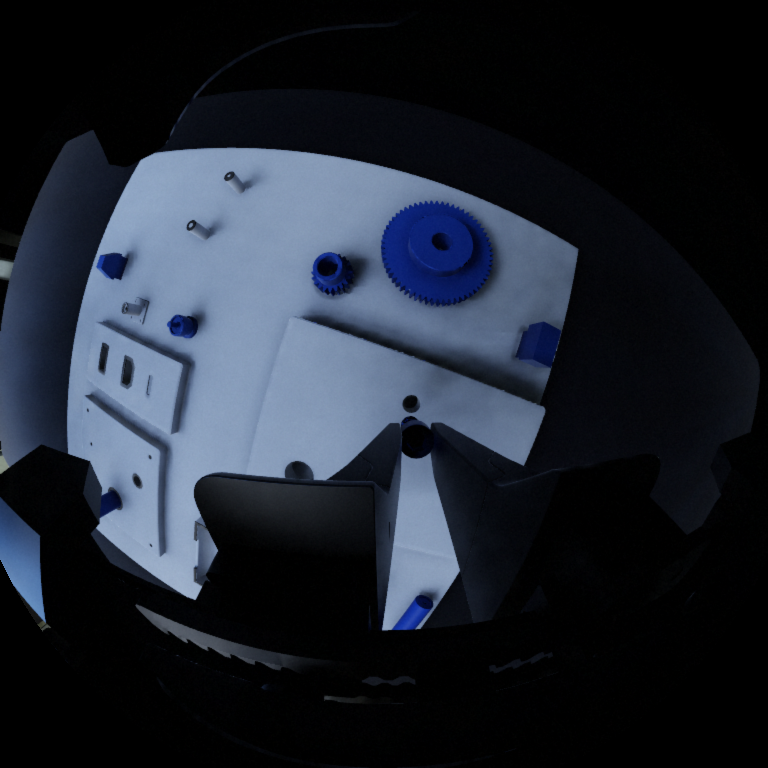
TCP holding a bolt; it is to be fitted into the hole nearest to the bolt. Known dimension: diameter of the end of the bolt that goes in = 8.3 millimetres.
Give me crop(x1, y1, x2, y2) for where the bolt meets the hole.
crop(360, 370, 460, 470)
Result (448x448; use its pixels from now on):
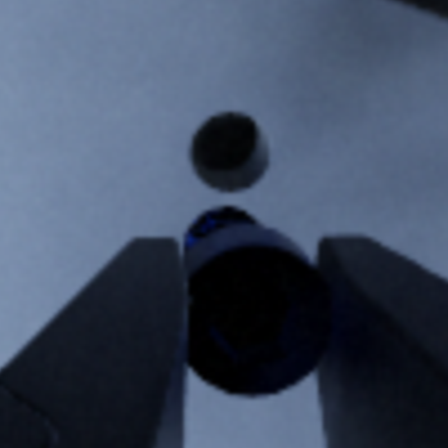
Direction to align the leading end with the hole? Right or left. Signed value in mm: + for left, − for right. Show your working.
Leading end at [224, 245], hole at [231, 152]
Gap along the axis ≈ 17.7 mm
Pushed straight in, it lands at [212, 212]
Its miss has a component of 18.6 px left
Scale that way ≈ 8.78 px/mm
Offset = 18.6 / 8.78 = 2.1 mm
Answer: -2.1
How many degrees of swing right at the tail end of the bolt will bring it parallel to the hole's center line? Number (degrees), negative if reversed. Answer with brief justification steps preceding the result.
Leading end at [224, 245]
20 mm back along its center line: [244, 295]
If it were straight, that would be at [242, 295]
The difference has a component of 2.6 px right
At about 11.63 px/mm, that's 2.6 / 11.63 = 0.2 mm
Its tail end leans asin(0.2 / 20) = 1° that way, so its leading end points left
Answer: -1
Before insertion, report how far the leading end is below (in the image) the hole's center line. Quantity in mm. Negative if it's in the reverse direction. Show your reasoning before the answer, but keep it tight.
Leading end at [224, 245], hole at [231, 152]
Gap along the axis ≈ 17.7 mm
Pushed straight in, it lands at [212, 212]
Its miss has a component of 60.0 px down in the image
Scale that way ≈ 8.68 px/mm
Offset = 60.0 / 8.68 = 6.9 mm
Answer: 6.9
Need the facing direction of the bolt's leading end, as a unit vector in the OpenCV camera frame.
[0.00, -0.08, 1.00]
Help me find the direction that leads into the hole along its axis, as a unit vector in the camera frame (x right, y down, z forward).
[0.01, -0.08, 1.00]
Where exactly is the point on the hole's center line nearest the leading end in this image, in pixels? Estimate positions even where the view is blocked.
[246, 177]
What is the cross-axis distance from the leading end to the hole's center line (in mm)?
7.2 mm
